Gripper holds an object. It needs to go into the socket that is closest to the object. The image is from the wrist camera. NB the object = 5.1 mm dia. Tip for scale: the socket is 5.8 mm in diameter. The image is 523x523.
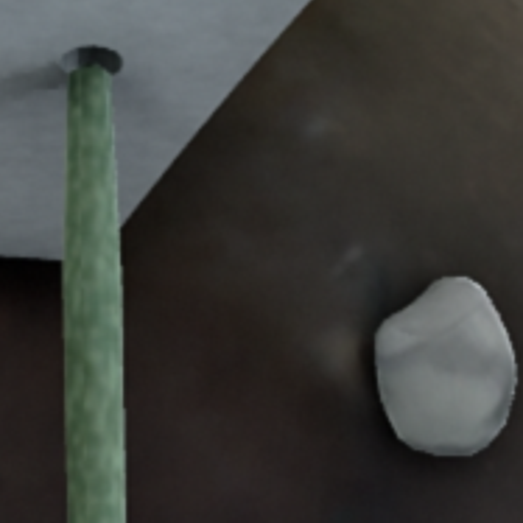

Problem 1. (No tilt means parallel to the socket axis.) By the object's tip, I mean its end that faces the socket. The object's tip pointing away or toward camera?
toward
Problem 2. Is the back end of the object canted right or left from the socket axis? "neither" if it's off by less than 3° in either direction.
neither
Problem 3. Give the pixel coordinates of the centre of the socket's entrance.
[91, 62]
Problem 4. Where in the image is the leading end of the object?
[88, 67]
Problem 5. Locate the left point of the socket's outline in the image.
[59, 63]
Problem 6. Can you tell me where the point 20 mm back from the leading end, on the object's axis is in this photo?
[91, 266]
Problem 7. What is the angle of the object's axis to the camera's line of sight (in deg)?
66
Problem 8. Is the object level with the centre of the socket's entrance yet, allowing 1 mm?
yes
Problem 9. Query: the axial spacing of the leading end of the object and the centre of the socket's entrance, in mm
0.3
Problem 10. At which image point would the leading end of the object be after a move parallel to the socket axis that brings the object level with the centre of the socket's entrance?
[88, 64]
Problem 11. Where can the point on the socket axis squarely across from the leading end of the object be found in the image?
[91, 65]
